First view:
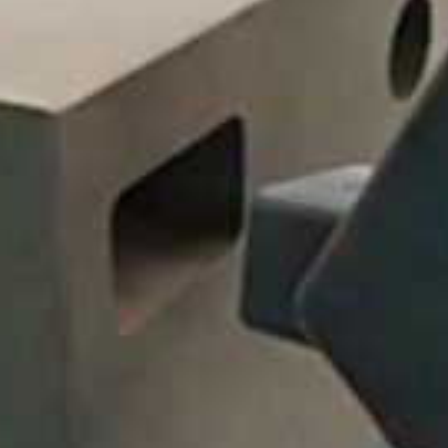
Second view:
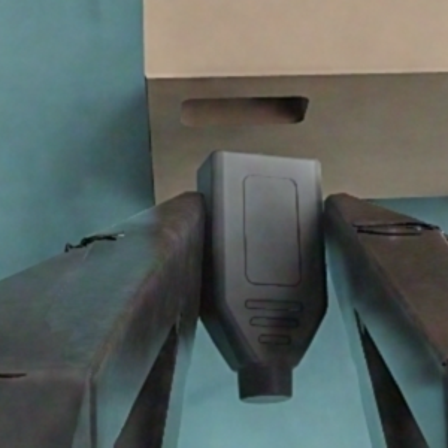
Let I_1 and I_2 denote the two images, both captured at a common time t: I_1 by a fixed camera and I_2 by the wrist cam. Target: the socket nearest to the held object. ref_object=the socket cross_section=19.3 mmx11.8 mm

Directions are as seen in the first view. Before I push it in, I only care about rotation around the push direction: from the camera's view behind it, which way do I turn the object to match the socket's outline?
Counterclockwise
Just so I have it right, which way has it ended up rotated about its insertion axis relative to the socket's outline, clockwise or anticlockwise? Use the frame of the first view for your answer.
Clockwise
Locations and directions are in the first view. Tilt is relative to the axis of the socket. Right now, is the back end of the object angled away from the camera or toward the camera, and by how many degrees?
Toward the camera, 2 degrees
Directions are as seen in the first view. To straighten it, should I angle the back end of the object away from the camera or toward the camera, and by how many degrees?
Away from the camera, 2 degrees
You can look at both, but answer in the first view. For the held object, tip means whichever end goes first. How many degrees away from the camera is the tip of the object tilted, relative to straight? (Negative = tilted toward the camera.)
2°
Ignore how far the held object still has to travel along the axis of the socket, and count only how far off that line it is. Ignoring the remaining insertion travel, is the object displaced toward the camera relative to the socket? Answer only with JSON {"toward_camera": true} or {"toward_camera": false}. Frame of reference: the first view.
{"toward_camera": false}
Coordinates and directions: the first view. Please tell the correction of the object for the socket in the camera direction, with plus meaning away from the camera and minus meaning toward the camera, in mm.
-1.7 mm
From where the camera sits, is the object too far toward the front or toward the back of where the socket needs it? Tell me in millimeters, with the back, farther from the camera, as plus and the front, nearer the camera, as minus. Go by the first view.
+1.7 mm
